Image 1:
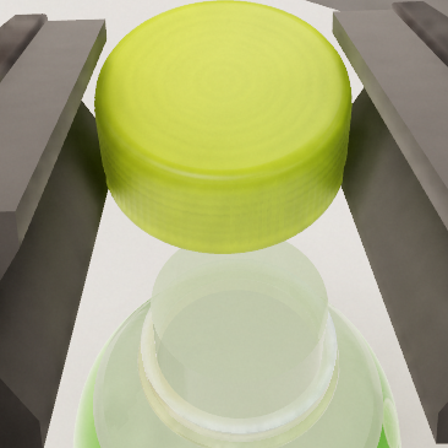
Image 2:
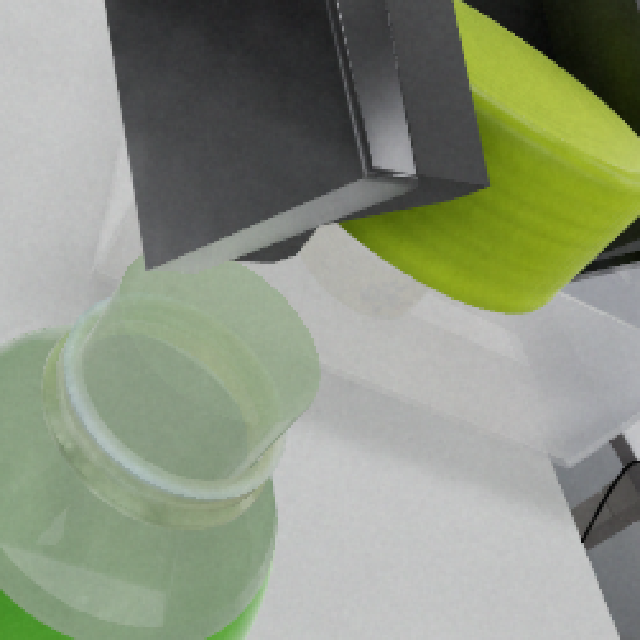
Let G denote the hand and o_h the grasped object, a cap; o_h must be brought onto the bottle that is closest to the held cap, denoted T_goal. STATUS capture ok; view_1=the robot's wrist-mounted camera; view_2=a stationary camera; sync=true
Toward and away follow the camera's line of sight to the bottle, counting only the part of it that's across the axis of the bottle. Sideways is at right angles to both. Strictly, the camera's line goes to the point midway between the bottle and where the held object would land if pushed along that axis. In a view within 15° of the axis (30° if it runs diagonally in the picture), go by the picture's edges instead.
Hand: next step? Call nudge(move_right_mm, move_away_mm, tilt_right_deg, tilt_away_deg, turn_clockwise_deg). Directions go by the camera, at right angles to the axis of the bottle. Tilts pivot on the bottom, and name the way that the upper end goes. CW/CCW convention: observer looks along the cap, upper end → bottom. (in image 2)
nudge(-5.5, 1.5, 0, -1, 0)
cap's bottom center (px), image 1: [223, 152]
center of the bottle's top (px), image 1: [239, 301]
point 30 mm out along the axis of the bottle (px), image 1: [242, 168]
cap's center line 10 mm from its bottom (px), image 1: [222, 98]
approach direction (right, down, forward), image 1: [0.03, 0.62, 0.78]
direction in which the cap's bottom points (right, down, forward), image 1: [0.04, 0.61, 0.79]
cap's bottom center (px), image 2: [406, 184]
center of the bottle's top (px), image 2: [223, 327]
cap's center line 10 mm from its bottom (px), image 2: [482, 91]
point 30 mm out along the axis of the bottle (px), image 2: [381, 114]
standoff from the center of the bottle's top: 27 mm
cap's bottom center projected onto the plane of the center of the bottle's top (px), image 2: [257, 364]
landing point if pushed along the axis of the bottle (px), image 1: [224, 270]
